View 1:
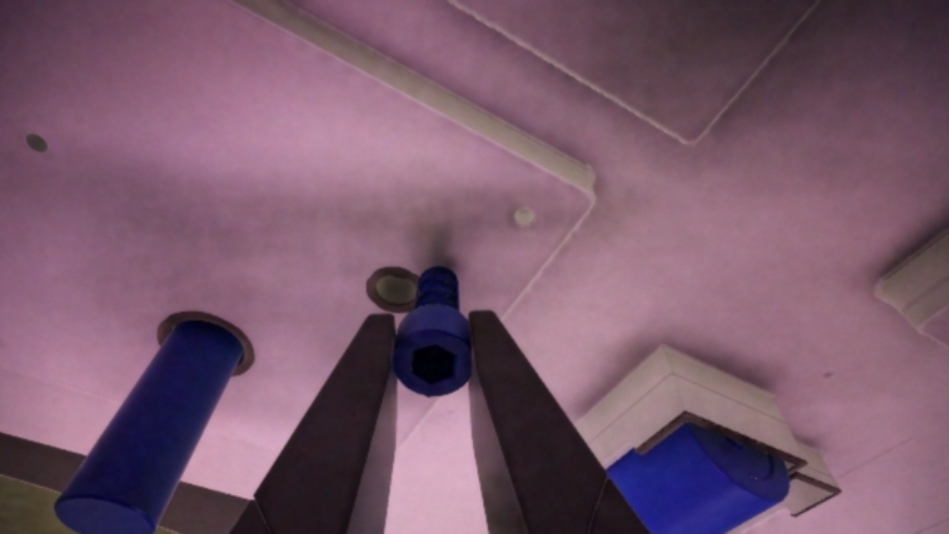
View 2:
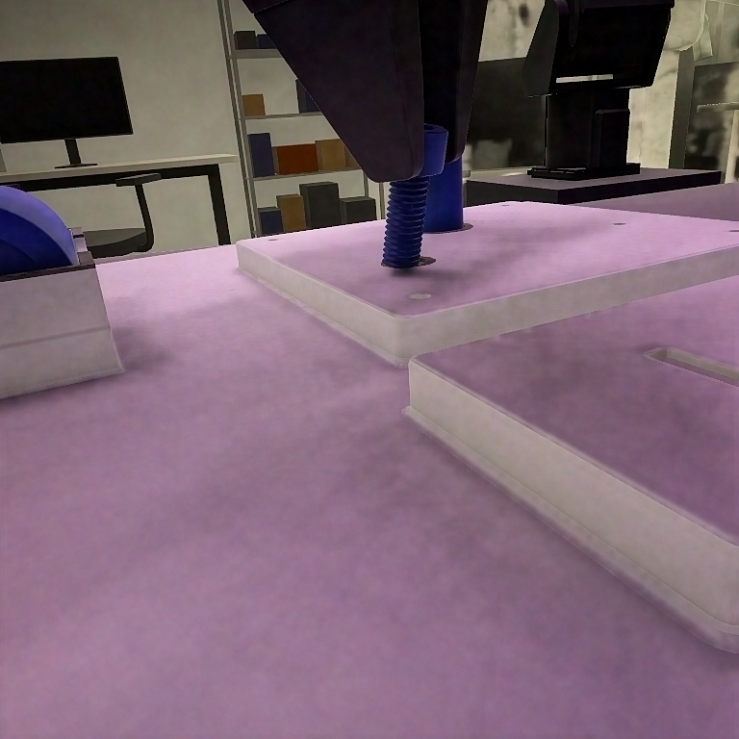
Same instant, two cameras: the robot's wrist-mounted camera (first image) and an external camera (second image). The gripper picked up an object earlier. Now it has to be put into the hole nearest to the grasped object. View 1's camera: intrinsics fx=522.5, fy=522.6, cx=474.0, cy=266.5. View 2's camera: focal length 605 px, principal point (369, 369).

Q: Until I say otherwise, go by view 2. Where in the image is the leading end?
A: (400, 263)
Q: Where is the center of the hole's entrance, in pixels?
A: (408, 261)
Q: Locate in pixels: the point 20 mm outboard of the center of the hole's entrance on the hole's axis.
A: (403, 173)
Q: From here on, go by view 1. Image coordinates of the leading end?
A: (438, 283)
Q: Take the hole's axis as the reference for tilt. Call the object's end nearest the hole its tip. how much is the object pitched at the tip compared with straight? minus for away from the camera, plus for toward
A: -12.9°
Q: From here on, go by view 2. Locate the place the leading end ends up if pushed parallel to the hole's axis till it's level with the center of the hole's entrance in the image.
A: (401, 271)
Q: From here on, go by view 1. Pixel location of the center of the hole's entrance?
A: (396, 290)
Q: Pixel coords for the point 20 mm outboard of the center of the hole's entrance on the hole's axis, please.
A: (381, 361)
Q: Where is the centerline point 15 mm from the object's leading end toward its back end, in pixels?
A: (435, 320)
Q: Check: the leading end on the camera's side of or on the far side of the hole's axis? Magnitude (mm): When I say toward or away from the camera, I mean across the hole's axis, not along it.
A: 5.4 mm to the camera's side
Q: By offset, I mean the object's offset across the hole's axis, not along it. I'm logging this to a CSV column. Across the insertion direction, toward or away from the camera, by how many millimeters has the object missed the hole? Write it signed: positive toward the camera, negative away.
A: 5.4
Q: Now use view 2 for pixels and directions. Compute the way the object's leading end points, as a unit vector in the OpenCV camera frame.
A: [-0.09, 0.86, 0.51]
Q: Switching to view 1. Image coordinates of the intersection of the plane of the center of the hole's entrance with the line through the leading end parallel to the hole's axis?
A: (439, 277)
